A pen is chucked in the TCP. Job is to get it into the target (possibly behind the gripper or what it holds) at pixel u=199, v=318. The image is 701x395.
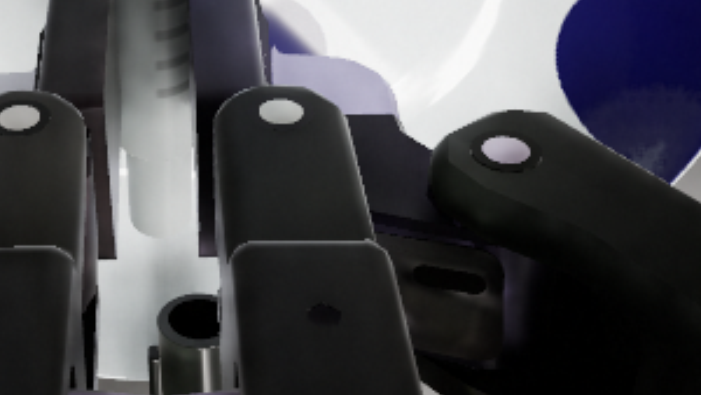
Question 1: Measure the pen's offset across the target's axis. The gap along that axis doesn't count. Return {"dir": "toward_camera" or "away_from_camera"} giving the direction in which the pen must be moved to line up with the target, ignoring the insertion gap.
{"dir": "toward_camera"}
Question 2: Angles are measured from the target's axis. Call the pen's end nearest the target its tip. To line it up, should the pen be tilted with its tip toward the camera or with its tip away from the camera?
Tilt it 16° with its tip toward the camera.
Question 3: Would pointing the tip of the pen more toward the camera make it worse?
No
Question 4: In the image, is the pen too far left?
Yes
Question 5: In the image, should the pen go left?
No
